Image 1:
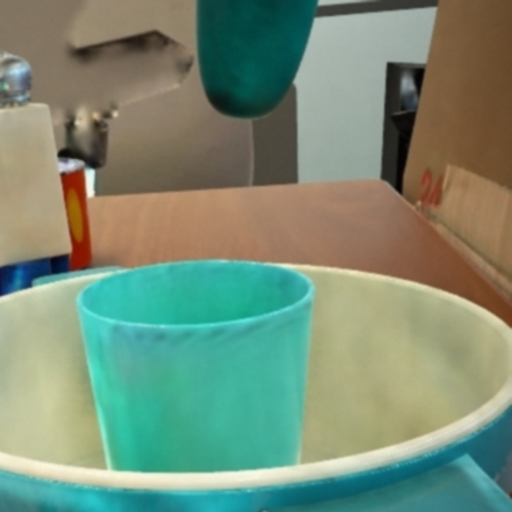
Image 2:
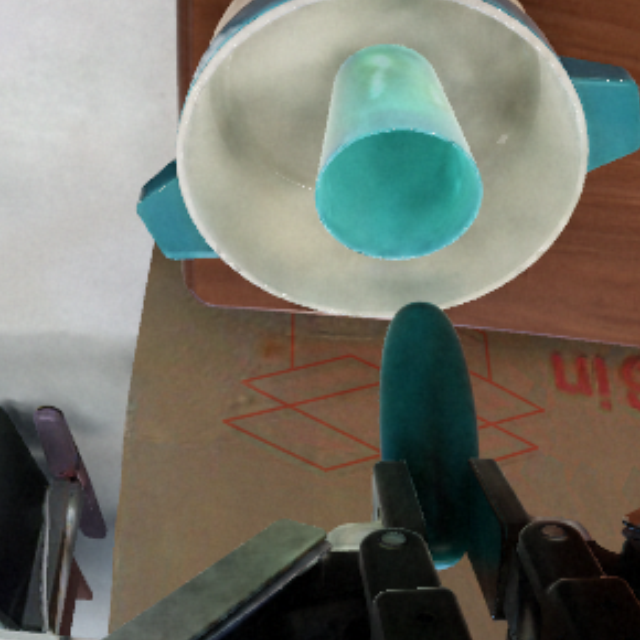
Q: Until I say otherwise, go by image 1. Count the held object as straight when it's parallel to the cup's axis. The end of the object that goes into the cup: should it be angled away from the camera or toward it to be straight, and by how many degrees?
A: Away from the camera, 2°
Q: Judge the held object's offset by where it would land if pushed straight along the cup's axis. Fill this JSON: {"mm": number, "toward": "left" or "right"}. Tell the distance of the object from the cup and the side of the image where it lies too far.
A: {"mm": 11, "toward": "right"}
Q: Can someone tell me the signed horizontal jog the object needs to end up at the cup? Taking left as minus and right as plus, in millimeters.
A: -11 mm
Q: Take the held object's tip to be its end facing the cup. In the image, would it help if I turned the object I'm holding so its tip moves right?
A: Yes
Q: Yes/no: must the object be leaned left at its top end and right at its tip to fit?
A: yes
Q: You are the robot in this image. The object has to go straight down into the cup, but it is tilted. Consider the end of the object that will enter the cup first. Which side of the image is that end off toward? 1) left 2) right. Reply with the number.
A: 1
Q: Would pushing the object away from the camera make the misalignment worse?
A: Yes
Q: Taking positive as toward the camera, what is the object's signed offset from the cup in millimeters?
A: -5 mm
